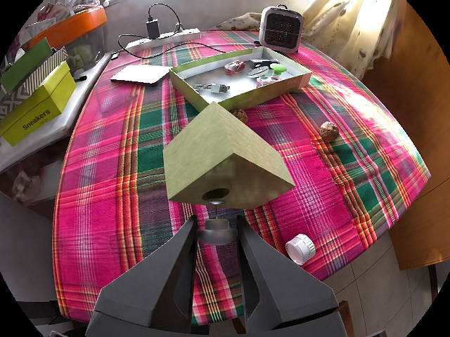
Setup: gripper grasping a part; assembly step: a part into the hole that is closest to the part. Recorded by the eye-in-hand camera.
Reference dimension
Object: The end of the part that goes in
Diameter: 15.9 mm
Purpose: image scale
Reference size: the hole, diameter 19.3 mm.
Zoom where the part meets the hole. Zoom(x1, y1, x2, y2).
zoom(160, 180, 260, 280)
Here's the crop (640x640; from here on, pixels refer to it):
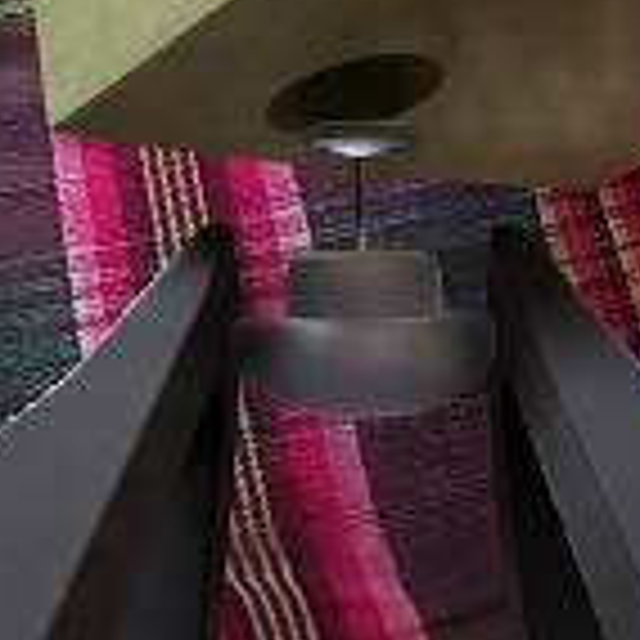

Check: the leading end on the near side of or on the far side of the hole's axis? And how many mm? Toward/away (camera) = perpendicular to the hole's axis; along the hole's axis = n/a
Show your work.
Leading end at (358,124), hole at (355,96)
Gap along the axis ≈ 3.3 mm
Pushed straight in, it lands at (350,95)
Its miss has a component of 2.2 px to the near side
Scale that way ≈ 3.48 px/mm
Offset = 2.2 / 3.48 = 0.6 mm
So: 0.6 mm to the near side

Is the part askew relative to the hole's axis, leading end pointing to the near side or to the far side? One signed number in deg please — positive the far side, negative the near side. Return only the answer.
-12

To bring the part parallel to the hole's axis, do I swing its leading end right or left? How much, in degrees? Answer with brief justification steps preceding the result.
Leading end at (358,124)
30 mm back along its center line: (366,414)
If it were straight, that would be at (438,405)
The difference has a component of 74.2 px left
At about 10.29 px/mm, that's 74.2 / 10.29 = 7.2 mm
Its back end leans asin(7.2 / 30) = 14° that way, so its leading end points right
So: 14° left
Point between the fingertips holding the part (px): (362,270)
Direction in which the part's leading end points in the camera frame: [-0.03, -0.95, 0.31]
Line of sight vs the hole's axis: 69°
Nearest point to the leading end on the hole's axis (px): (363,124)
